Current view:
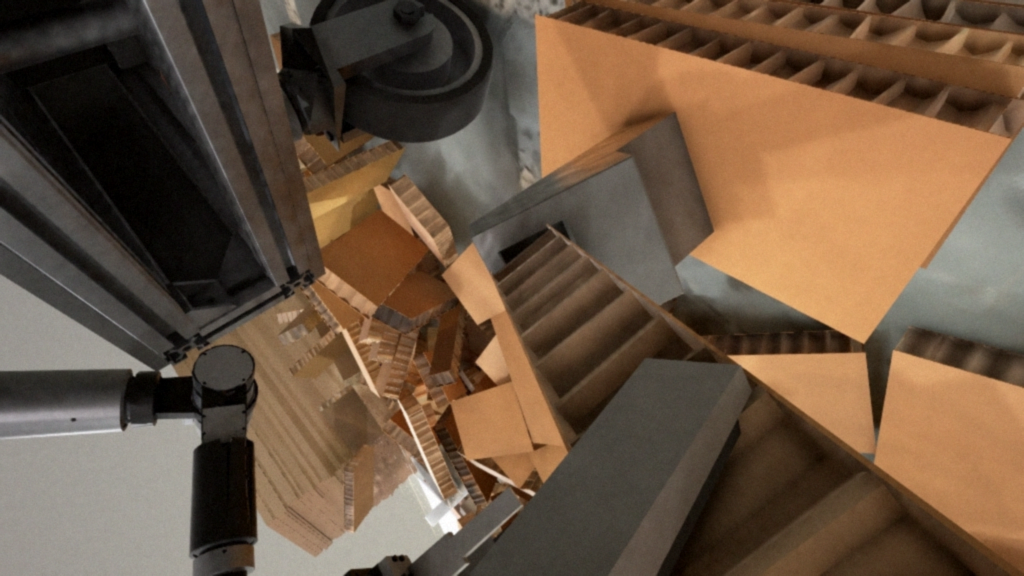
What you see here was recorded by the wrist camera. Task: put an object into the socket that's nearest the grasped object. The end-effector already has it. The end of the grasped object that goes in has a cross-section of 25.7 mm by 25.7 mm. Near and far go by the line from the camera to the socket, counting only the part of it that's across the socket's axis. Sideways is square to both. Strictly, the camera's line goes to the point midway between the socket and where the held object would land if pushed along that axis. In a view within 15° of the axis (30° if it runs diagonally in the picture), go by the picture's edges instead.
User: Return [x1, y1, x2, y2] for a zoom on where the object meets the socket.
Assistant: [350, 110, 670, 430]
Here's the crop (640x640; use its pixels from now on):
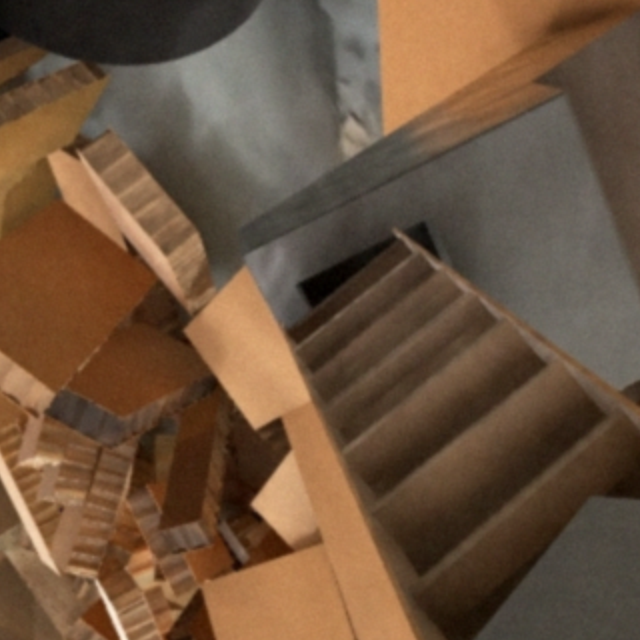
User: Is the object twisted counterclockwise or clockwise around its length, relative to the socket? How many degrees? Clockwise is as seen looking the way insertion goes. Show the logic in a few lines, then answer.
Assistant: Across its leading end, its midline runs from (324, 376) to (438, 283)
Matched to the socket, that would run from (315, 364) to (445, 296)
So it's rolled about 12° counterclockwise
So: 12° counterclockwise
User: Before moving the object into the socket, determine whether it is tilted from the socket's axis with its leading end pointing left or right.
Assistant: left
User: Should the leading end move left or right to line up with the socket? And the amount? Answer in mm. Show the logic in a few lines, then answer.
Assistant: Leading end at (380, 330), socket at (393, 315)
Gap along the axis ≈ 4.8 mm
Pushed straight in, it lands at (376, 321)
Its miss has a component of 18.0 px left
Scale that way ≈ 5.58 px/mm
Offset = 18.0 / 5.58 = 3.2 mm
So: 3.2 mm right
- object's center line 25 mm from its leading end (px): (415, 373)
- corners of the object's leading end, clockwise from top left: (278, 323), (394, 227), (479, 336), (368, 427)
